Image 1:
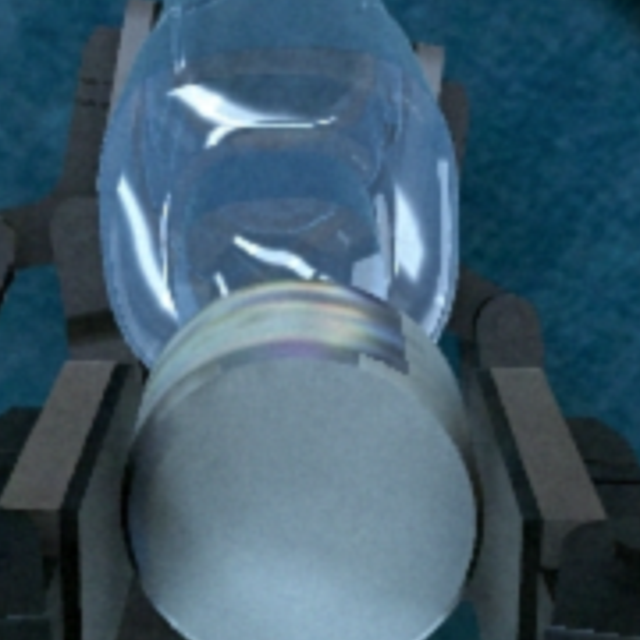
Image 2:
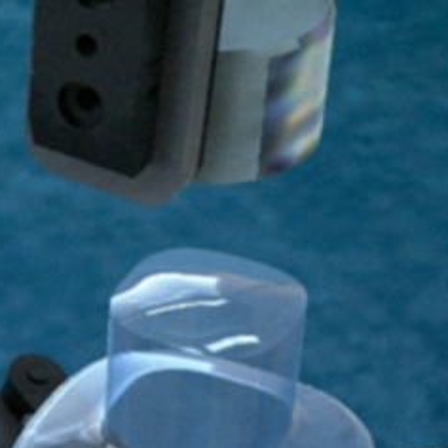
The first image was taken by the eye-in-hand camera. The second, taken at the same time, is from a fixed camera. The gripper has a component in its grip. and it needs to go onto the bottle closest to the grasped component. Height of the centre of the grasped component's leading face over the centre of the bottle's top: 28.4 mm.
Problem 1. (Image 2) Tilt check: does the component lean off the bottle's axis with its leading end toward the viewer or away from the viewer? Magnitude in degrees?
toward, 1°
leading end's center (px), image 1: (302, 435)
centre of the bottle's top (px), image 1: (281, 302)
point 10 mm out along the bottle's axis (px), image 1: (281, 334)
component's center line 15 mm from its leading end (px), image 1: (302, 506)
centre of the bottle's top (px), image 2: (208, 299)
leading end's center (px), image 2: (190, 122)
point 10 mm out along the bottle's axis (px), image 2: (213, 239)
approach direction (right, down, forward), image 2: [-0.01, 0.79, 0.62]
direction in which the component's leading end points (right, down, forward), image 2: [-0.01, 0.80, 0.60]
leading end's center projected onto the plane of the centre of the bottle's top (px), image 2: (179, 299)
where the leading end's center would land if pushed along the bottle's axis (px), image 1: (297, 330)
